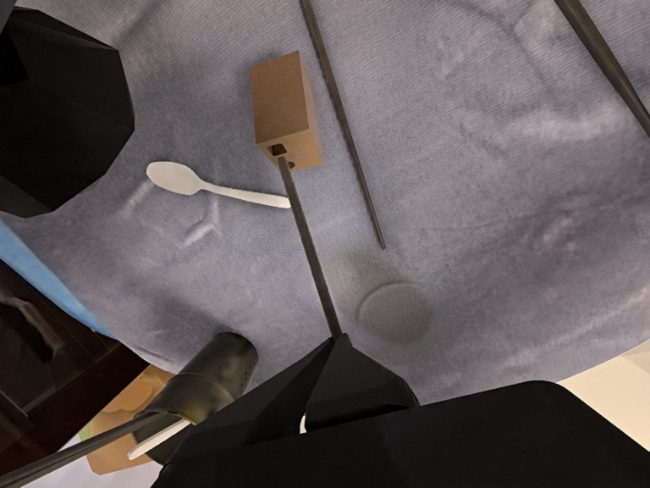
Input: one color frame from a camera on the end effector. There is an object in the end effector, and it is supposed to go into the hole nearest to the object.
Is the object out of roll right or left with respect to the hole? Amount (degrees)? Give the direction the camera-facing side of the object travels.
Unclear from this view: probably between 20.0° left and 20.0° right. I'd look again from closer, or from another side.

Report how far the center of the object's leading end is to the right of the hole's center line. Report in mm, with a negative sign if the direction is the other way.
1.9

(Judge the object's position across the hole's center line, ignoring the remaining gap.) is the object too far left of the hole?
no
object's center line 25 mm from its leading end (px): (292, 193)
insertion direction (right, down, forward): [-0.13, -0.98, 0.17]
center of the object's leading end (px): (281, 158)
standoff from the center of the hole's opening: 9.0 mm

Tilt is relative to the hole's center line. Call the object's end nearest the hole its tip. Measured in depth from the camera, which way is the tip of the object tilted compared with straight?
Away from the camera

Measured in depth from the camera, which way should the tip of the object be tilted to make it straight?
Toward the camera

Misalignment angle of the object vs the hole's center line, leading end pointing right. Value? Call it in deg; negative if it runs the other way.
-10.3

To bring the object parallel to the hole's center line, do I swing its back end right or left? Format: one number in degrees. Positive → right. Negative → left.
-10.3

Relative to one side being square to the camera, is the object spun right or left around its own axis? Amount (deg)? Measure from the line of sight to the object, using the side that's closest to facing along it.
Hard to tell from this view: somewhere between 15.0° left and 25.0° right. I'd look again from closer, or from another side.

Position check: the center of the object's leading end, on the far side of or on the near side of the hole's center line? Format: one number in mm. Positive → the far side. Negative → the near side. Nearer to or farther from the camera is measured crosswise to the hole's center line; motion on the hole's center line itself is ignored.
-4.1

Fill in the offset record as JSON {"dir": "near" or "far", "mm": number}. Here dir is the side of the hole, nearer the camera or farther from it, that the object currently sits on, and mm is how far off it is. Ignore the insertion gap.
{"dir": "near", "mm": 4.1}
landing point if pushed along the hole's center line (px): (279, 145)
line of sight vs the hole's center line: 54.4°

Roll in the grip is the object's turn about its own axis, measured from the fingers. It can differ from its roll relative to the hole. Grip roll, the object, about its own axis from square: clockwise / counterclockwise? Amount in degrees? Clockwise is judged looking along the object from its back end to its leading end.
Can't tell exactly from this view: somewhere between 29.0° clockwise and 11.0° counterclockwise. I'd look again from closer, or from another side.
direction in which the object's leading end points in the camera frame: [-0.31, -0.93, 0.17]
